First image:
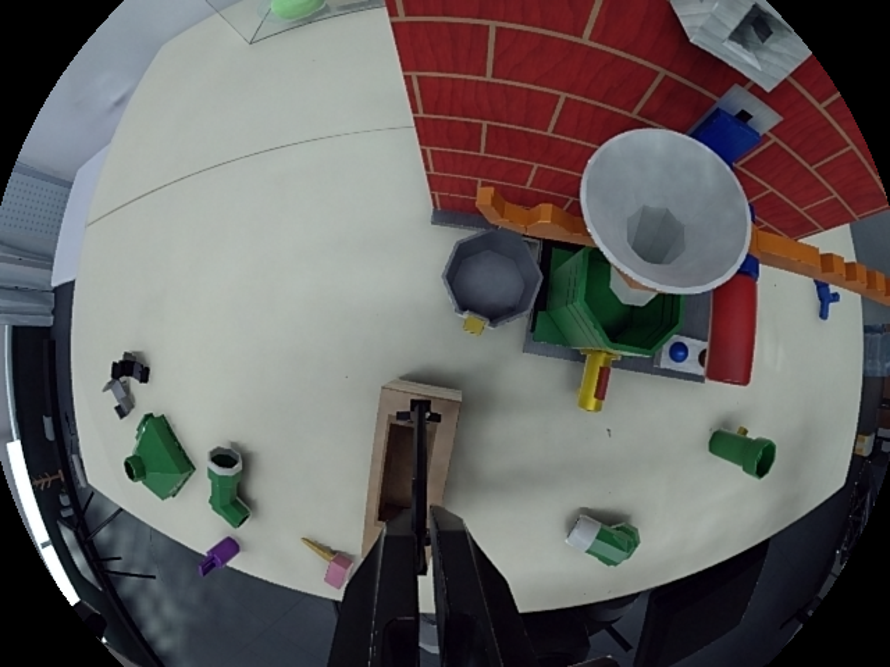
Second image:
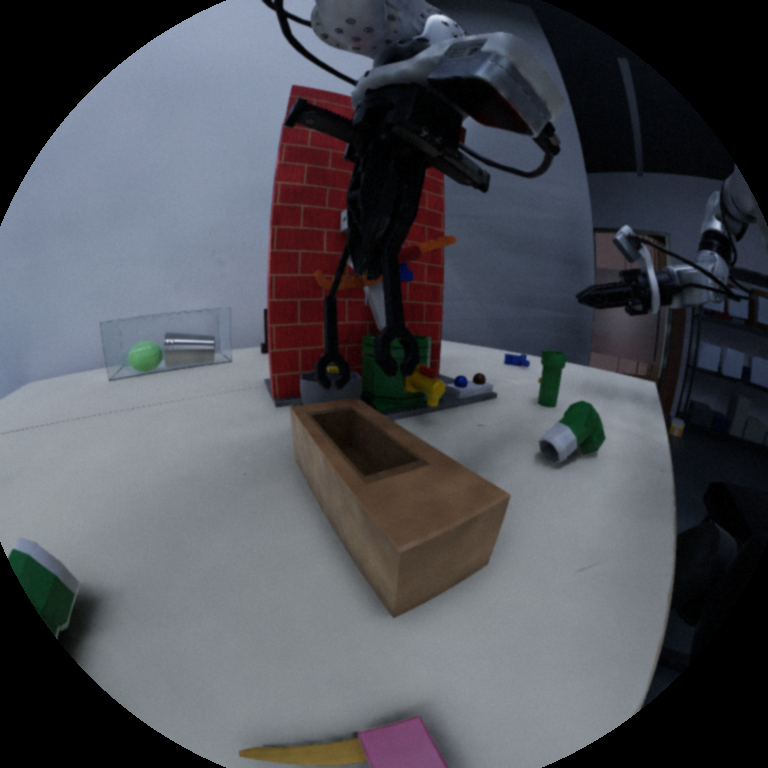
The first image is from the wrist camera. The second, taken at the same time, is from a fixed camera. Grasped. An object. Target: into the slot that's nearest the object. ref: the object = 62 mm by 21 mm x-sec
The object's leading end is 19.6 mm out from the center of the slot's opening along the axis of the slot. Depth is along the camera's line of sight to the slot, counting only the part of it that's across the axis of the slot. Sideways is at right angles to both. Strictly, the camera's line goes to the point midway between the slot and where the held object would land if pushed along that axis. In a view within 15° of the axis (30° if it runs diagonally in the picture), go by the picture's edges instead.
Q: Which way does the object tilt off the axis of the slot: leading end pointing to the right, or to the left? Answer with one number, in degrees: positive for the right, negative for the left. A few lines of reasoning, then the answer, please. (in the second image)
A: Leading end at (360,384)
50 mm back along its center line: (355,289)
If it were straight, that would be at (362,279)
The difference has a component of 6.5 px to the left
At about 2.03 px/mm, that's 6.5 / 2.03 = 3.2 mm
Its rear end leans asin(3.2 / 50) = 4° that way, so its leading end points to the right
Answer: +4

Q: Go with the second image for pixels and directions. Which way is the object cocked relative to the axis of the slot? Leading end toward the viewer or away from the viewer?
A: toward

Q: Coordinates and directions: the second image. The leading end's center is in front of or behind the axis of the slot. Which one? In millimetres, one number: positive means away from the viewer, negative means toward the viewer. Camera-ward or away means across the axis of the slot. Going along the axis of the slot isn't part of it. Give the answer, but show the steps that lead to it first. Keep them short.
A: The second image: leading end at (360,384), slot at (356,434)
The first image: leading end at (416,476), slot at (403,479)
Let g be the gap along the axis, d the offset away from the second image's camera, and s the offset to the right in the second image
s ≈ 2.3 mm
In the second image it looks 24.3 mm out along the axis: 0.91 g + 0.42 d = 24.3
In the first image it looks -4.3 mm out along the axis: 0.45 g - 0.87 d + 0.18 s = -4.3
Solving: g = 19.5 mm, d = 15.5 mm
Answer: +15.5

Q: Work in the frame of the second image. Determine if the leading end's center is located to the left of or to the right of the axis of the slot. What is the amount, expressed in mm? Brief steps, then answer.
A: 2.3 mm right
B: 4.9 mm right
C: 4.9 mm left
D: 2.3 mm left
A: Leading end at (360,384), slot at (356,434)
Gap along the axis ≈ 19.6 mm
Pushed straight in, it lands at (360,421)
Its miss has a component of 4.8 px to the right
Scale that way ≈ 2.07 px/mm
Offset = 4.8 / 2.07 = 2.3 mm
Answer: A

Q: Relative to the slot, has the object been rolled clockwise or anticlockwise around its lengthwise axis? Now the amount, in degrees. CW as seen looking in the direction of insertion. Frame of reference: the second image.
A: 8° anticlockwise

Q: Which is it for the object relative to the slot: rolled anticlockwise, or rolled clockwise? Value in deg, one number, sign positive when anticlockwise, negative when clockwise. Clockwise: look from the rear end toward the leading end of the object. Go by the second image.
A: +8

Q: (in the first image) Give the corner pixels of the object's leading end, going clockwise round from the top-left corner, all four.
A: (406,415), (429,416), (427,535), (403,534)

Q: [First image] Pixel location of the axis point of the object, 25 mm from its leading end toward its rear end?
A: (417,481)

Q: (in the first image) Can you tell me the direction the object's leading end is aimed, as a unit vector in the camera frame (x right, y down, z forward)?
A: [-0.09, 0.35, 0.93]

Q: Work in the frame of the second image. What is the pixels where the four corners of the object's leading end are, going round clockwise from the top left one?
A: (322,390), (391,375), (413,376), (340,390)

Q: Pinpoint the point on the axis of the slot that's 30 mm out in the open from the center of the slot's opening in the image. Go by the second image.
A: (355,370)

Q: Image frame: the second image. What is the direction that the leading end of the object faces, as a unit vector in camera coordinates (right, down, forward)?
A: [0.07, 0.99, -0.09]

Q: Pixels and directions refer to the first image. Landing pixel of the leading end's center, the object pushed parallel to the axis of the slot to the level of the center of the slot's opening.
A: (421,462)
